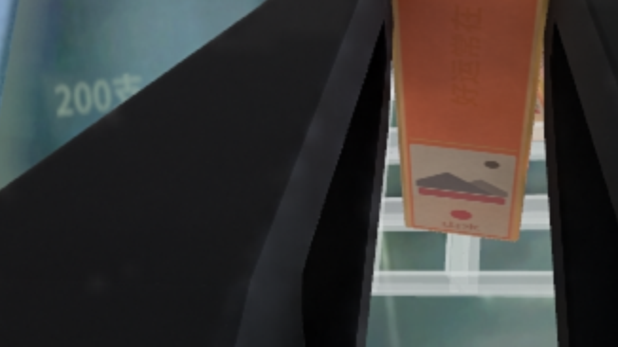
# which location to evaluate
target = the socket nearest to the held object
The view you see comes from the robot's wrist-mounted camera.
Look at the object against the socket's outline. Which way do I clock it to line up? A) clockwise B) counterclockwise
B
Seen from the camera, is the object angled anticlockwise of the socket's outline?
No
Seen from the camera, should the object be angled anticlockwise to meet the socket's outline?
Yes
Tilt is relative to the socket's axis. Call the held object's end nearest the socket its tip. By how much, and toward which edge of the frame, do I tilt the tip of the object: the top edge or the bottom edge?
4° toward the top edge
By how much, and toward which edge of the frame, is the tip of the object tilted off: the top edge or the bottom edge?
4° toward the bottom edge
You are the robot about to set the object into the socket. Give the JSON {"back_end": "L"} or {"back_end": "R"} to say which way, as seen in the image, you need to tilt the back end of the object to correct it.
{"back_end": "L"}
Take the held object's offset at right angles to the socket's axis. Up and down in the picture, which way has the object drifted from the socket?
Down
